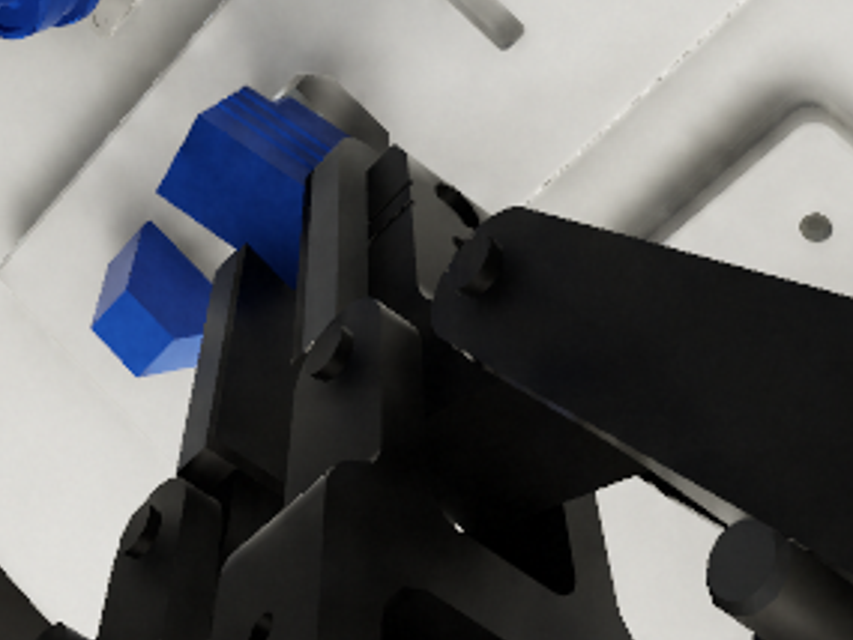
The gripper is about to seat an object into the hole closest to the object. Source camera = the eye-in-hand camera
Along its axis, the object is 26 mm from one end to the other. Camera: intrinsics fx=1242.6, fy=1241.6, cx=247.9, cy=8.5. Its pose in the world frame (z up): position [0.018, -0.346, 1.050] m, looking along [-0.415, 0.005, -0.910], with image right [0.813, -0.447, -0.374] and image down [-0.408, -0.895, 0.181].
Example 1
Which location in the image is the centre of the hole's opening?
(336, 128)
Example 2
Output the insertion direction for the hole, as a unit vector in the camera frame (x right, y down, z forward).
[0.37, -0.18, 0.91]
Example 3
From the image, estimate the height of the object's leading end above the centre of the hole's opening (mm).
3 mm
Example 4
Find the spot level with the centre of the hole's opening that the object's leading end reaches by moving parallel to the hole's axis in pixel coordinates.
(320, 138)
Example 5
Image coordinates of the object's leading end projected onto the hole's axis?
(329, 133)
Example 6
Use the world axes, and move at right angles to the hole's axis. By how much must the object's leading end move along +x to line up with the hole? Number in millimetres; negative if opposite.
3
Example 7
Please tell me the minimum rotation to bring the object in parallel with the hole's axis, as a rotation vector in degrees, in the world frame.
[0, -1, 0]
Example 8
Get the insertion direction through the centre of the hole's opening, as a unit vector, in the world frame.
[0.00, 0.00, -1.00]
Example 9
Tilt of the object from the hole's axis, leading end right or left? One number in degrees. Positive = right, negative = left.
-0.4
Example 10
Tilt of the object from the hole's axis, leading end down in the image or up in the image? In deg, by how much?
Down, 0.5°
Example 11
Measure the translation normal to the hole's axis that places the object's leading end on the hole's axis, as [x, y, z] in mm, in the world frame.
[2.9, 0.4, 0.0]
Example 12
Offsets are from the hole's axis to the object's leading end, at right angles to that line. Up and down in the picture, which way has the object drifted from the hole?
Down
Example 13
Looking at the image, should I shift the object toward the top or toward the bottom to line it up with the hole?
Shift it toward the top of the image.
